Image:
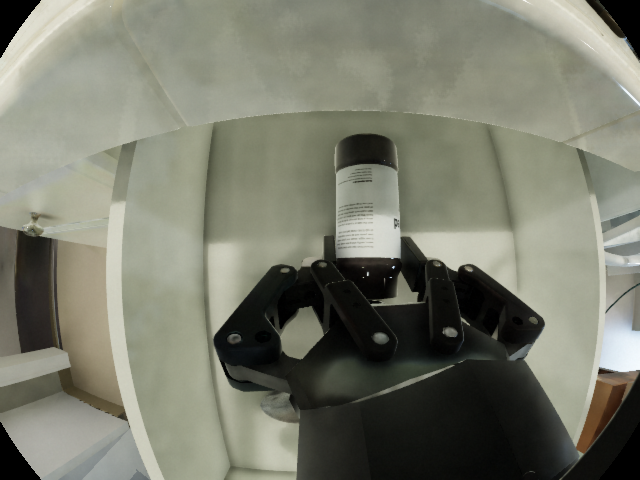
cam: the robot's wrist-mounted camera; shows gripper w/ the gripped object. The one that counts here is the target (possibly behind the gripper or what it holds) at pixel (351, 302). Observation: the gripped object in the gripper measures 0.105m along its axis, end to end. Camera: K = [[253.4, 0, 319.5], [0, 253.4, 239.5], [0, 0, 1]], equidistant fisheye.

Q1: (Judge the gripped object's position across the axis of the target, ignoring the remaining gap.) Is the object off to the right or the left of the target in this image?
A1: The right
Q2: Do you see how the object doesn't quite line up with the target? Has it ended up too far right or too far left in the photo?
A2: It's ended up too far right.
